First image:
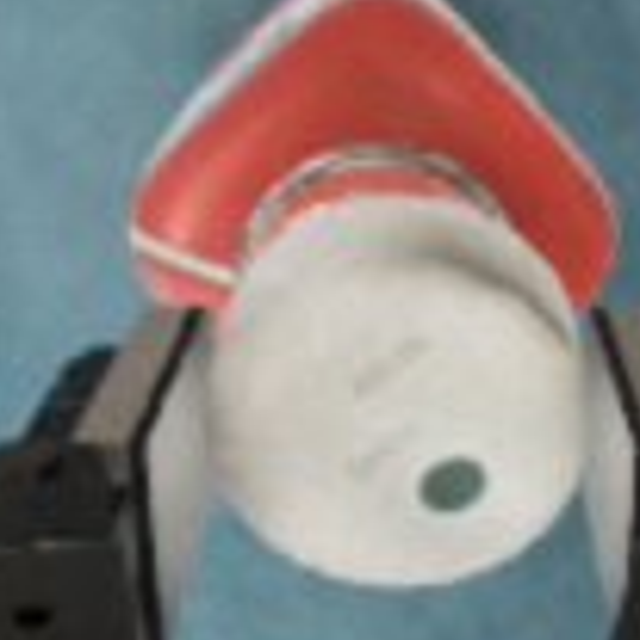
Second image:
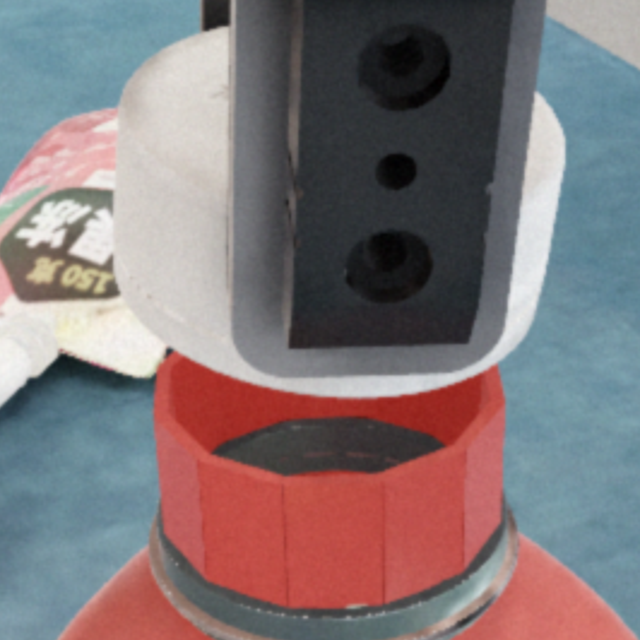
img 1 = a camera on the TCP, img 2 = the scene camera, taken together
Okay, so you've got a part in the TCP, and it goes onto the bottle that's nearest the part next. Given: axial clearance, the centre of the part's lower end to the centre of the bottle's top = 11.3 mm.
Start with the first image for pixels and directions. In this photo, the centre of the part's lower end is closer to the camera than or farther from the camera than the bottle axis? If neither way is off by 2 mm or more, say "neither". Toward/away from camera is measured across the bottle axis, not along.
neither

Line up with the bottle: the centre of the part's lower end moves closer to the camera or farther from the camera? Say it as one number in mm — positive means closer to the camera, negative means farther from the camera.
0

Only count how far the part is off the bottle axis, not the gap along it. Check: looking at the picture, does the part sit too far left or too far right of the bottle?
Too far right

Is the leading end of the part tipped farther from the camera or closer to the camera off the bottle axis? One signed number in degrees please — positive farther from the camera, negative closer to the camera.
-7

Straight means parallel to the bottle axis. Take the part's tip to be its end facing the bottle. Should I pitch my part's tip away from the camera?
Yes.

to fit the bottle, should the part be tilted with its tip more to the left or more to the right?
left

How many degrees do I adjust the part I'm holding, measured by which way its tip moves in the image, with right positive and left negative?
-4°
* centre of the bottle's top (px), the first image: [382, 326]
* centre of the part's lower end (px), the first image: [400, 359]
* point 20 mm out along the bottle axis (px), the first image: [388, 384]
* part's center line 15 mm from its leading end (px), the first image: [397, 423]
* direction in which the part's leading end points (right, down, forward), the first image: [-0.01, -0.26, 0.97]
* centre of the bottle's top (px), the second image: [326, 384]
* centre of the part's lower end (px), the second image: [324, 275]
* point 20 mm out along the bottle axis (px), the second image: [321, 201]
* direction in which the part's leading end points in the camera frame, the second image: [-0.06, 0.79, 0.61]
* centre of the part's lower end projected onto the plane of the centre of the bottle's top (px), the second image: [326, 375]
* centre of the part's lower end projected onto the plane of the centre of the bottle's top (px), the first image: [396, 328]
